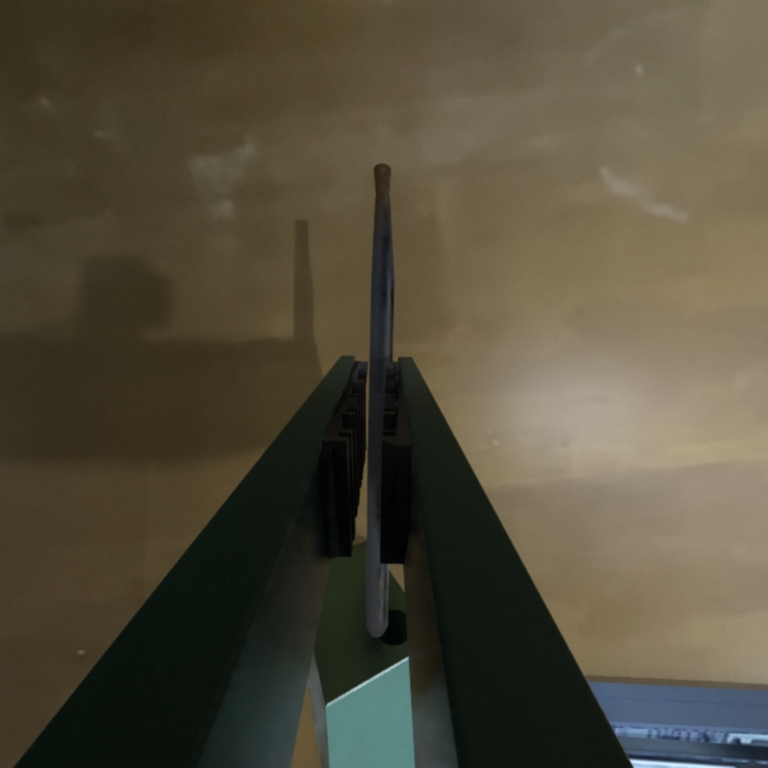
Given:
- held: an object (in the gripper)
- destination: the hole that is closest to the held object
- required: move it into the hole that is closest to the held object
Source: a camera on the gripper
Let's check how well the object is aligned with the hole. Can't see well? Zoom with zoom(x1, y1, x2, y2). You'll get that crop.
zoom(300, 550, 460, 710)
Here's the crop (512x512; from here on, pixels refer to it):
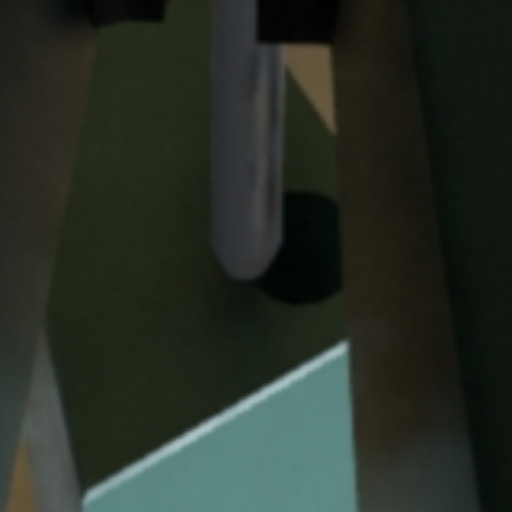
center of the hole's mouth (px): [300, 244]
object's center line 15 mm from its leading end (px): [246, 116]
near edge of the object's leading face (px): [245, 287]
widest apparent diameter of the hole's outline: 121 px
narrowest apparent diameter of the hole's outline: 114 px
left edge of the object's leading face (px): [213, 255]
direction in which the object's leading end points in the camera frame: [-0.01, 1.00, 0.07]
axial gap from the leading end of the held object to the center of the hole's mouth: 1.8 mm
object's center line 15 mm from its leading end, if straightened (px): [238, 115]
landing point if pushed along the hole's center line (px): [245, 271]

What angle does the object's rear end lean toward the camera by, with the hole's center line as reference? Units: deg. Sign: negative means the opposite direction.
0

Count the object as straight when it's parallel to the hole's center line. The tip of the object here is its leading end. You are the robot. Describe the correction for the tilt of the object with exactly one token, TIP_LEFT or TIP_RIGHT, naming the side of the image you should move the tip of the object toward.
TIP_RIGHT

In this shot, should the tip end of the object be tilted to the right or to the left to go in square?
It should be tilted to the right.

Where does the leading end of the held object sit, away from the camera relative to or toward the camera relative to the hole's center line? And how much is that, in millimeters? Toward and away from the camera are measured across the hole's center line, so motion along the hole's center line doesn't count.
2.4 mm toward

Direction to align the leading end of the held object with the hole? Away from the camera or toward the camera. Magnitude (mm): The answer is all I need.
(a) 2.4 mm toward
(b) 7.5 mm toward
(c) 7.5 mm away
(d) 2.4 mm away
d
